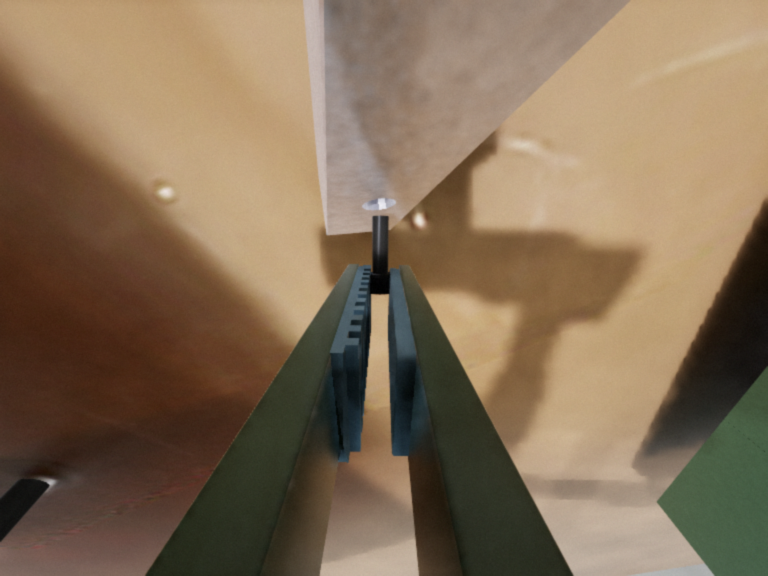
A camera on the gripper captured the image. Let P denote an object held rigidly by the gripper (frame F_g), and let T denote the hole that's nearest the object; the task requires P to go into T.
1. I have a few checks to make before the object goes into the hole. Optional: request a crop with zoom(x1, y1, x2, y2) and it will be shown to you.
zoom(310, 180, 460, 330)
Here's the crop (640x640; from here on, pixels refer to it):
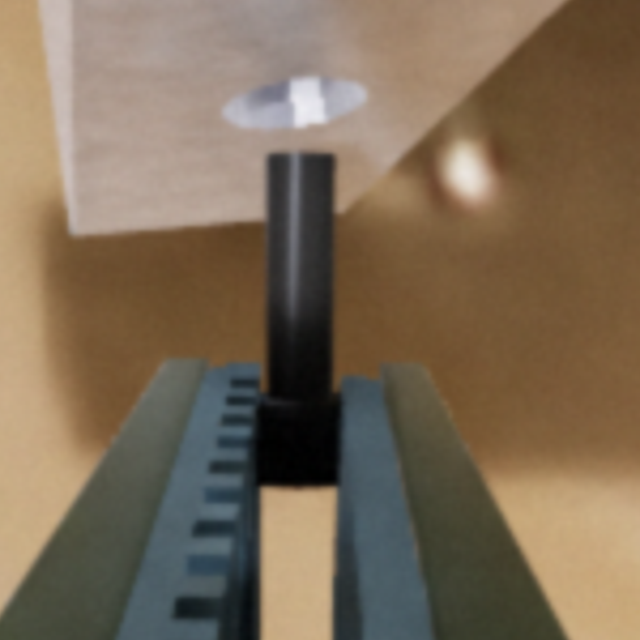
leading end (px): (300, 156)
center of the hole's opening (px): (294, 105)
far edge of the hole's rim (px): (297, 126)
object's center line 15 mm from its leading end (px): (300, 370)
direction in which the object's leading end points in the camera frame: [0.00, -0.99, -0.16]
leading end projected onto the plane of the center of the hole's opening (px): (295, 116)

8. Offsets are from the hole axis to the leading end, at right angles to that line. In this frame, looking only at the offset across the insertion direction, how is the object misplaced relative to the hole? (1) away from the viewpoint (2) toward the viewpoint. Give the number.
1

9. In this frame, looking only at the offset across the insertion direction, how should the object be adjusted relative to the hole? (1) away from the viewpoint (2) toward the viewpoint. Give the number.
2

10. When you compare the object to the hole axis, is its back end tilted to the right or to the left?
left

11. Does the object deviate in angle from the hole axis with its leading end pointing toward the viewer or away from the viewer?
toward

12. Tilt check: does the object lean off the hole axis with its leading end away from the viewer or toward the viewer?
toward
